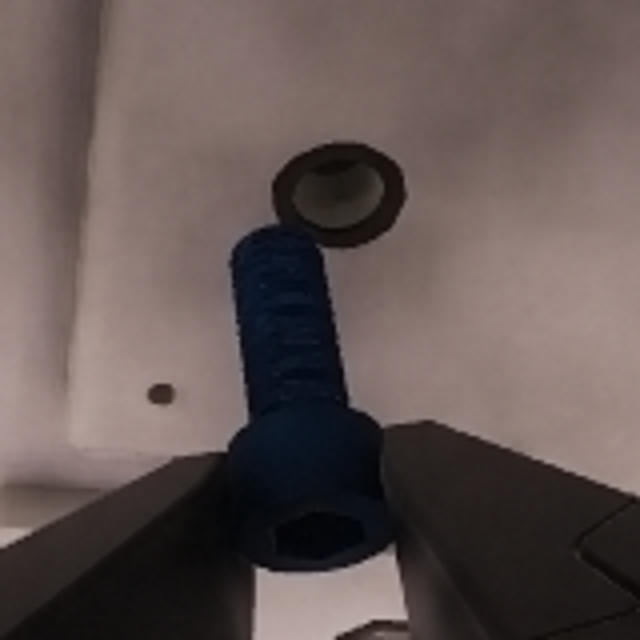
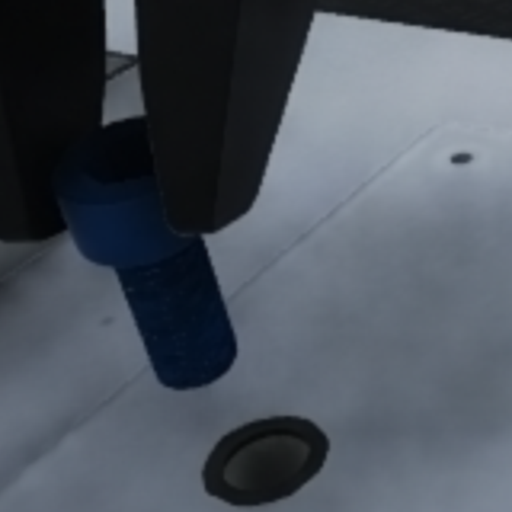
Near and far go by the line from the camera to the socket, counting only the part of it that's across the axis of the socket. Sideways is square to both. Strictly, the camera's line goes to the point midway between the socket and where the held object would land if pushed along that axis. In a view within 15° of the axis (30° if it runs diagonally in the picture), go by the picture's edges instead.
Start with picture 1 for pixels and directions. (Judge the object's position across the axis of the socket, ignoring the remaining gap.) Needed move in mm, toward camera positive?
-2.5 mm

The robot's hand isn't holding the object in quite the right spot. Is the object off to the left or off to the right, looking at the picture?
It's off to the left.

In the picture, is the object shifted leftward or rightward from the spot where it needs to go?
It's shifted leftward.

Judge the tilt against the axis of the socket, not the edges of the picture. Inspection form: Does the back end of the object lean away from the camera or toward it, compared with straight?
The back end leans 11° away from the camera.

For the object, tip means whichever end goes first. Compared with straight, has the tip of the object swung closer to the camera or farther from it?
closer

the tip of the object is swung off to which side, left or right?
left
